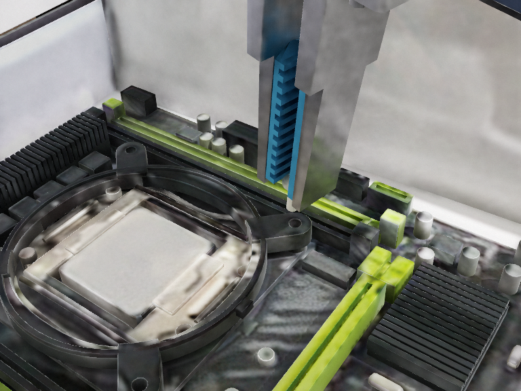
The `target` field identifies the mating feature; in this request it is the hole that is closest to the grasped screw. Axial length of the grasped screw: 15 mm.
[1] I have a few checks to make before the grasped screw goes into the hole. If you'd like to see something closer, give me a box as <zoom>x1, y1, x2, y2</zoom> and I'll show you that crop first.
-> <zoom>230, 160, 330, 260</zoom>
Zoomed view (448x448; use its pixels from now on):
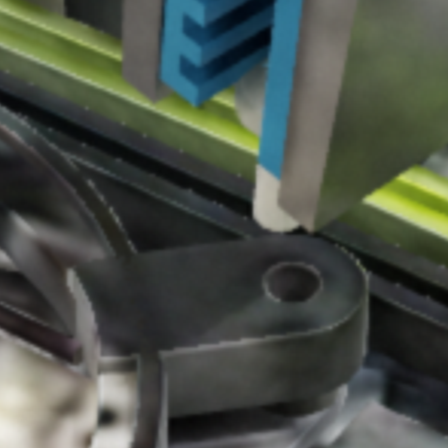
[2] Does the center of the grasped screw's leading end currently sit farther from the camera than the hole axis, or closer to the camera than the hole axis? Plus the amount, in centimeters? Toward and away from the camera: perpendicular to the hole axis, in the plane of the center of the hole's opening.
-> 0.11 cm farther
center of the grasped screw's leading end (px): (278, 216)
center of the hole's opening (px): (292, 282)
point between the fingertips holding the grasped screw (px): (298, 92)
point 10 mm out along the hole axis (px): (294, 184)
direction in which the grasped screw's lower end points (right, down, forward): [-0.04, 0.69, 0.73]
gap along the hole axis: 0.58 cm
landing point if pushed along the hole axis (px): (277, 271)
